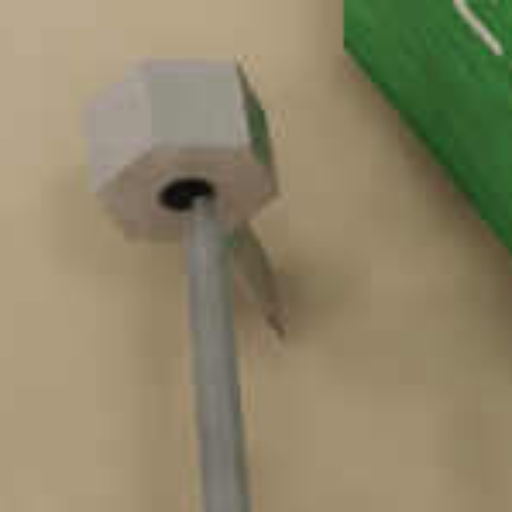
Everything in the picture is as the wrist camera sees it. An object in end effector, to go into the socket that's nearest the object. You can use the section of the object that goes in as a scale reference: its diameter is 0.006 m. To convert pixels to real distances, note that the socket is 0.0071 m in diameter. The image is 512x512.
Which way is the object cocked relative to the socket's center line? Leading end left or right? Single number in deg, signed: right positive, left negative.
3

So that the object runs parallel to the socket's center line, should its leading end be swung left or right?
Left

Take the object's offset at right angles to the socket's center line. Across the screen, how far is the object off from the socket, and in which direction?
1.9 mm to the right

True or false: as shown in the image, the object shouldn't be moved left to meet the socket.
False

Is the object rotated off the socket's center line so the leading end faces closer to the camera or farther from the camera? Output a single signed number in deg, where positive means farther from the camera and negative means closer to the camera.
0

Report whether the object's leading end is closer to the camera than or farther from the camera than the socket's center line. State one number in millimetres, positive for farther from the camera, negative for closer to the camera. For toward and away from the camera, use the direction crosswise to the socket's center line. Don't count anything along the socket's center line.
-2.2

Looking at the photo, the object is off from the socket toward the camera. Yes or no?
Yes
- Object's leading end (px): (201, 199)
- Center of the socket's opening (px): (187, 194)
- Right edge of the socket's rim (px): (212, 191)
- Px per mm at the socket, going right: 7.1
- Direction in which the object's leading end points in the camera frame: [-0.09, -0.78, 0.62]
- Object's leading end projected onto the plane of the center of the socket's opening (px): (199, 184)
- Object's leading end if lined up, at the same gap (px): (189, 210)
